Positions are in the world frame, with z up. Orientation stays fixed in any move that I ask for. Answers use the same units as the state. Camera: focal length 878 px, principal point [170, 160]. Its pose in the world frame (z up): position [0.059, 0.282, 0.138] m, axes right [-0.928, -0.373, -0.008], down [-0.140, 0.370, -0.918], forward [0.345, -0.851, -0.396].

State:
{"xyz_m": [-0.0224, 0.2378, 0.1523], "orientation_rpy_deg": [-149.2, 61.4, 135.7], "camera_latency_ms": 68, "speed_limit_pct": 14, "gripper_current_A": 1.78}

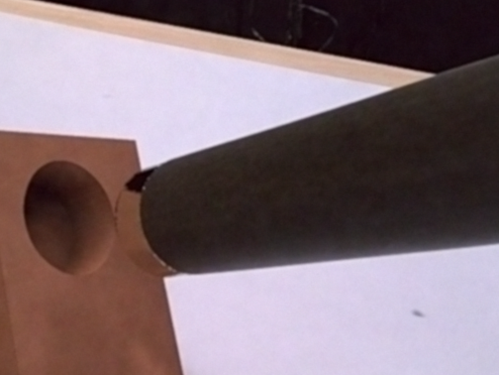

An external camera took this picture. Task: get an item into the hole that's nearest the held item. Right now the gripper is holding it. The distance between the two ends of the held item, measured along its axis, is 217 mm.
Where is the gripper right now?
[-0.0224, 0.2378, 0.1523]
